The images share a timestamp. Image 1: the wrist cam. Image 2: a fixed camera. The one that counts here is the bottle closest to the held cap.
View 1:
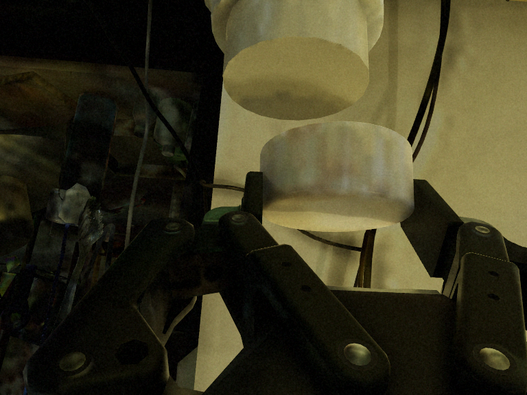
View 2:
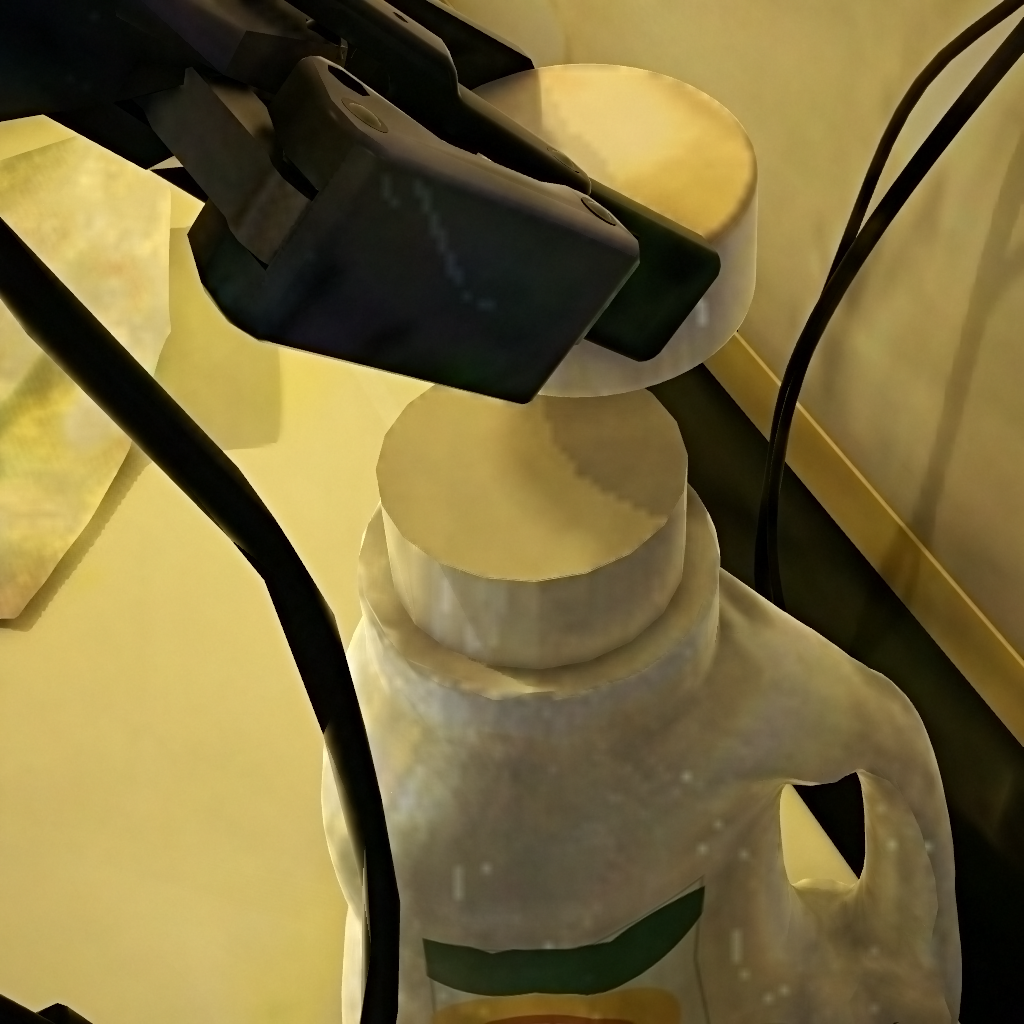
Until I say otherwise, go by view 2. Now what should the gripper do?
Move the held cap 10.5 mm left and 26.1 mm closer to the camera. Then push it straight on.
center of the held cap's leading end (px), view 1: (333, 154)
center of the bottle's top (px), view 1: (295, 85)
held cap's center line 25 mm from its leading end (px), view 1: (334, 212)
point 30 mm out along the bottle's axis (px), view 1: (293, 158)
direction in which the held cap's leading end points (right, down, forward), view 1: [0.04, -0.95, 0.30]
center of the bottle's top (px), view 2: (530, 461)
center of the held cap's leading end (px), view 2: (581, 282)
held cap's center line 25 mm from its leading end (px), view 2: (578, 169)
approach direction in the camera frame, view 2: [0.05, 0.67, 0.74]
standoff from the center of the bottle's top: 18.7 mm
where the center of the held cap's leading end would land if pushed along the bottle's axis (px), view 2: (583, 358)
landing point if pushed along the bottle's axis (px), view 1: (333, 115)
